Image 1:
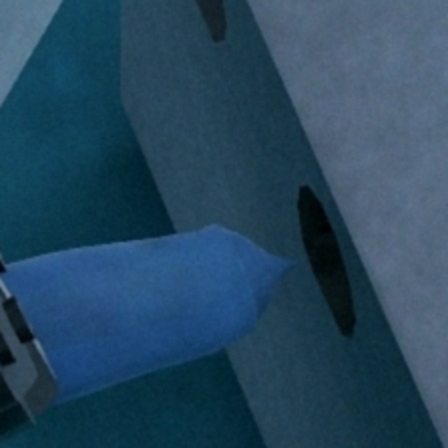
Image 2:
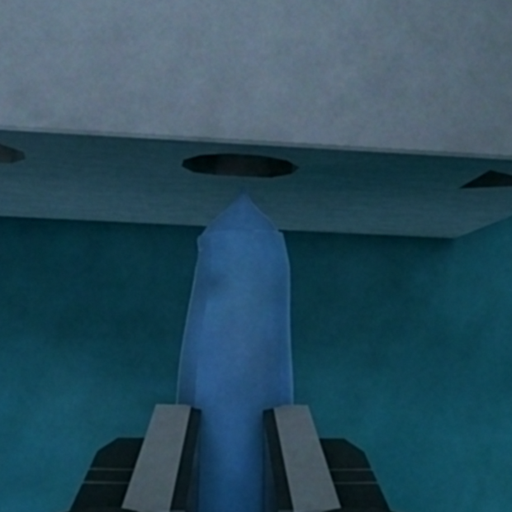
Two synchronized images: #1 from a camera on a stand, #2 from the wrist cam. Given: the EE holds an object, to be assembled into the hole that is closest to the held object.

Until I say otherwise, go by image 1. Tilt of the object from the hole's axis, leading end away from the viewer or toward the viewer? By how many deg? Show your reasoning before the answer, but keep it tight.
Leading end at (300, 261)
30 mm back along its center line: (56, 327)
If it were straight, that would be at (56, 336)
The difference has a component of 1.7 px toward the viewer
At about 1.39 px/mm, that's 1.7 / 1.39 = 1.2 mm
Its back end leans asin(1.2 / 30) = 2° that way, so its leading end points away from the viewer
Final answer: Away, 2°
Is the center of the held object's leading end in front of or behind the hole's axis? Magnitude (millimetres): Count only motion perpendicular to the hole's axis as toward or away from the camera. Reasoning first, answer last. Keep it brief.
Image 1: leading end at (300, 261), hole at (326, 262)
Image 2: leading end at (243, 184), hole at (240, 166)
Let g be the gap along the axis, d the offset away from image 1's camera, and s the offset downward in image 1
s ≈ -1.0 mm
In image 1 it looks 2.8 mm out along the axis: 0.98 g + 0.21 d = 2.8
In image 2 it looks 0.6 mm across the axis (right is positive): -0.55 d + 0.84 s = 0.6
Solving: g = 3.4 mm, d = -2.6 mm
Final answer: In front, 2.6 mm
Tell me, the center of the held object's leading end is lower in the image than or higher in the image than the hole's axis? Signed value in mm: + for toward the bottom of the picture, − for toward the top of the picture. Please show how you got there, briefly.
Leading end at (300, 261), hole at (326, 262)
Gap along the axis ≈ 3.5 mm
Pushed straight in, it lands at (328, 253)
Its miss has a component of 8.6 px toward the top of the picture
Scale that way ≈ 8.61 px/mm
Offset = 8.6 / 8.61 = 1.0 mm
Final answer: -1.0
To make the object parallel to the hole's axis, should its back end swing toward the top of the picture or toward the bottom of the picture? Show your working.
Leading end at (300, 261)
30 mm back along its center line: (56, 327)
If it were straight, that would be at (56, 336)
The difference has a component of 8.1 px toward the top of the picture
At about 8.74 px/mm, that's 8.1 / 8.74 = 0.9 mm
Its back end leans asin(0.9 / 30) = 2° that way, so its leading end points toward the bottom of the picture
Final answer: Down
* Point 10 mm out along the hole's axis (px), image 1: (246, 287)
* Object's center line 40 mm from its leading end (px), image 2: (232, 448)
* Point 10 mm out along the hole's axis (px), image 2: (237, 227)
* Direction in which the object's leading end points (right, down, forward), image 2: [0.04, -0.97, 0.25]
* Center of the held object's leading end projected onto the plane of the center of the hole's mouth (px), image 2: (244, 163)
